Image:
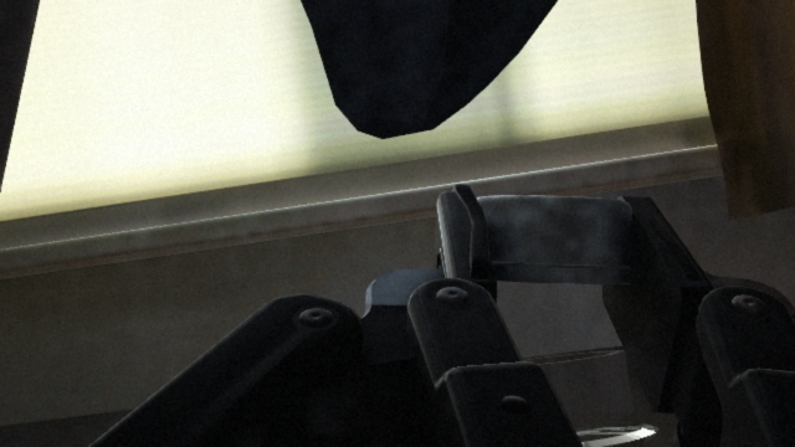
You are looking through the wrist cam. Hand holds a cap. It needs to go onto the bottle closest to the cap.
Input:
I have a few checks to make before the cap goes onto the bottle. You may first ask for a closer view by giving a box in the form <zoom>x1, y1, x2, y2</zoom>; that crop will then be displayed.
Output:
<zoom>440, 140, 680, 380</zoom>
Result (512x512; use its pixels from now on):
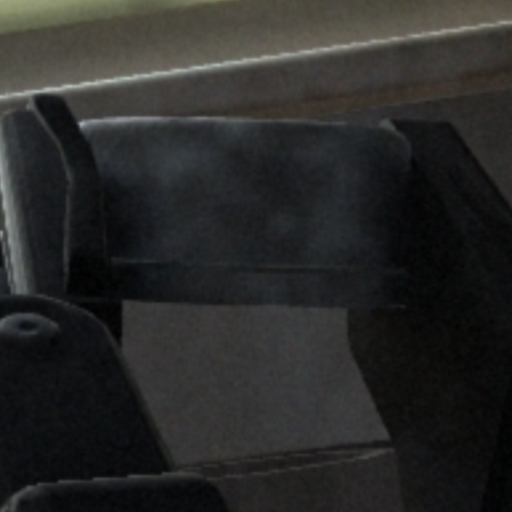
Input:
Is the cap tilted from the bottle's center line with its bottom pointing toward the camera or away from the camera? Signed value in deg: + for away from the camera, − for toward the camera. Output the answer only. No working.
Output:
4
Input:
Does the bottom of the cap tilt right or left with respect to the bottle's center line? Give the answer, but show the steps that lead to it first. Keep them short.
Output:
Bottom at (229, 298)
10 mm back along its center line: (233, 176)
If it were straight, that would be at (212, 178)
The difference has a component of 20.7 px right
At about 12.3 px/mm, that's 20.7 / 12.3 = 1.7 mm
Its tail end leans asin(1.7 / 10) = 10° that way, so its bottom points left
Answer: left
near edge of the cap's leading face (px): (228, 306)
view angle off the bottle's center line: 87°
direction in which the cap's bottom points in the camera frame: [-0.03, 1.00, -0.02]
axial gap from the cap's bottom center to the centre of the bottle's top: 13.5 mm
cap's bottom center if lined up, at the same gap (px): (223, 298)
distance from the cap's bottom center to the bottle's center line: 2.6 mm
